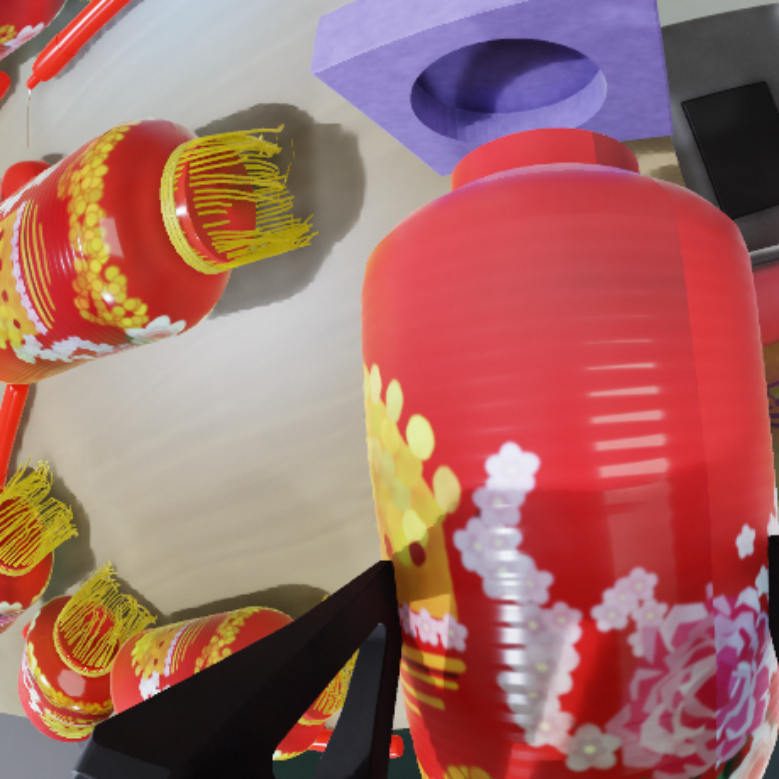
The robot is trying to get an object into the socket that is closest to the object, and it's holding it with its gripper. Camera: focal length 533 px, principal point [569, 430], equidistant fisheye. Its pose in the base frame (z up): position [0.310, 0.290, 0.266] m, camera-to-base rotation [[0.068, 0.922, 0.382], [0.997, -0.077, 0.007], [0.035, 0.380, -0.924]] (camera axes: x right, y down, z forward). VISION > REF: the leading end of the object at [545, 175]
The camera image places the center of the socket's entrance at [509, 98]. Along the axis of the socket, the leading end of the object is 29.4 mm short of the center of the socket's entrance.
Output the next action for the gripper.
Swing the object's tail end 3° away from the camera, pivoting on its leading end. Shift the object 10 mm left. Then slide it straight in.
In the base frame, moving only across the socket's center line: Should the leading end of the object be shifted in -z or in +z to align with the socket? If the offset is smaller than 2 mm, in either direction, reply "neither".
neither
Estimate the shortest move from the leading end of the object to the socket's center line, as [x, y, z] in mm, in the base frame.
[-0.2, -9.5, 0.5]
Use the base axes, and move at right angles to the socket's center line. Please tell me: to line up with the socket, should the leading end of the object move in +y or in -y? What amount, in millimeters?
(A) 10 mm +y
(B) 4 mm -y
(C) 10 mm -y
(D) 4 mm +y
C
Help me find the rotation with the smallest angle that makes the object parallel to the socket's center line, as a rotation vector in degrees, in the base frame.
[0, 2, -1]
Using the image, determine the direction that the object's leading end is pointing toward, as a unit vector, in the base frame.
[-0.92, -0.02, -0.39]
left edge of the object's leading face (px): [451, 185]
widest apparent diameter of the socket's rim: 196 px
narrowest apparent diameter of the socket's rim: 105 px
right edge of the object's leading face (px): [638, 171]
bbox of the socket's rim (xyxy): [410, 38, 606, 144]
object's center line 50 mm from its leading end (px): [560, 336]
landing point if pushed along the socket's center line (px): [539, 97]
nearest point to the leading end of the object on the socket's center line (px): [513, 177]
